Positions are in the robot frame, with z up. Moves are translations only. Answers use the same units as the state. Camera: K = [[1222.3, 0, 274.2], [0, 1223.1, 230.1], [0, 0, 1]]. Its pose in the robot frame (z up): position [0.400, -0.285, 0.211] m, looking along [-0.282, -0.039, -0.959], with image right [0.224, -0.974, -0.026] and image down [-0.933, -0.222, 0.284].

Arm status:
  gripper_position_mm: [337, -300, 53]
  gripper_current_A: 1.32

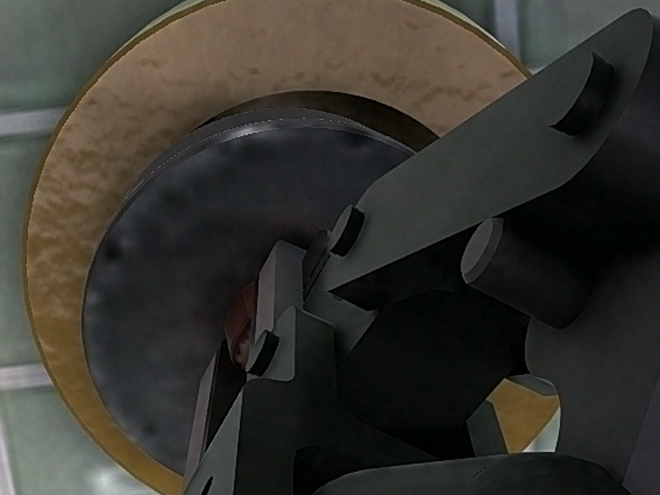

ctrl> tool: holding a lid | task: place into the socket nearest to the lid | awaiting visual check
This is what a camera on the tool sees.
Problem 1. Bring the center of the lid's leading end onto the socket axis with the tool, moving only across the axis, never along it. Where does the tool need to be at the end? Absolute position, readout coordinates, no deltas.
[335, -306, 53]
